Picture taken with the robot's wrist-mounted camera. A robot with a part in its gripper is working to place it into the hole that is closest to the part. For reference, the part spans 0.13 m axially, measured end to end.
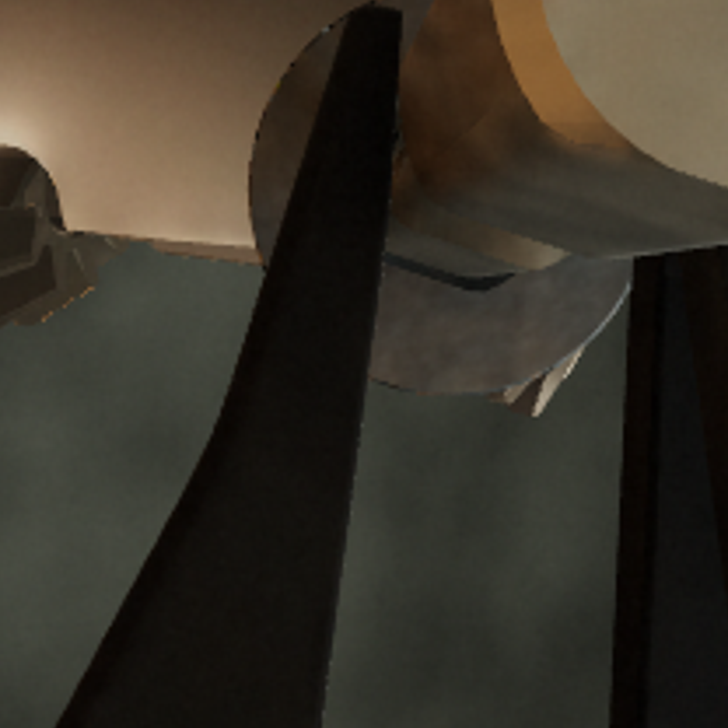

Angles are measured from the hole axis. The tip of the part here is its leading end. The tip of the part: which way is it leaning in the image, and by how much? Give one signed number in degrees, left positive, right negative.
10°

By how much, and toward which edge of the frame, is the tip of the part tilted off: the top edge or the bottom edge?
7° toward the bottom edge
